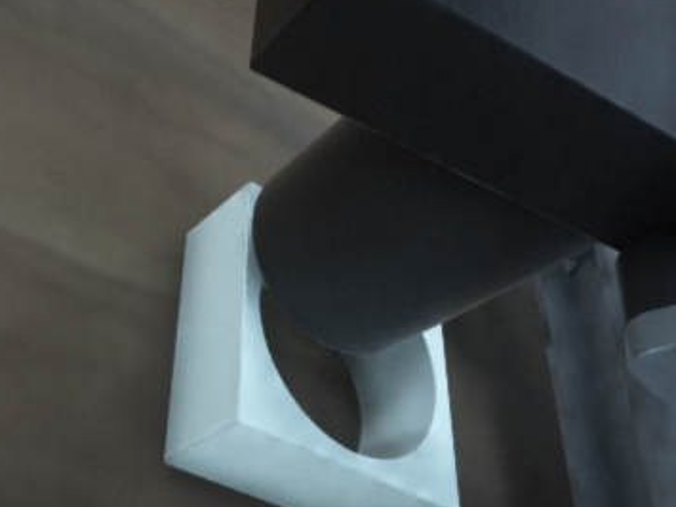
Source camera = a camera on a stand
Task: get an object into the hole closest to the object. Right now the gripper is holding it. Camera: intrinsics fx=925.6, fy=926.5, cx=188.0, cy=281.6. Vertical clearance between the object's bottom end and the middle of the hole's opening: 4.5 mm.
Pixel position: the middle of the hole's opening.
[353, 343]
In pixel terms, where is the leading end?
[338, 256]
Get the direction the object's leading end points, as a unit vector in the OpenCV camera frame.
[-0.48, 0.38, 0.79]
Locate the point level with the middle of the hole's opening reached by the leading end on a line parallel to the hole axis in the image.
[320, 268]
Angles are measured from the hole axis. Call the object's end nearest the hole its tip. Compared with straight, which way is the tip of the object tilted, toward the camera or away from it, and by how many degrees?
Away from the camera, 9°
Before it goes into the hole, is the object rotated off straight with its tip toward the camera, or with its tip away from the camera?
It's rotated with its tip away from the camera.
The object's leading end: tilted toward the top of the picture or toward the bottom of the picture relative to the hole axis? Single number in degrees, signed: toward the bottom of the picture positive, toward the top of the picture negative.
-1
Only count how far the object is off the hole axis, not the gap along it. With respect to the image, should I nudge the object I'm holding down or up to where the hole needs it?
down
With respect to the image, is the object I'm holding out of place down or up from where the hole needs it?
up
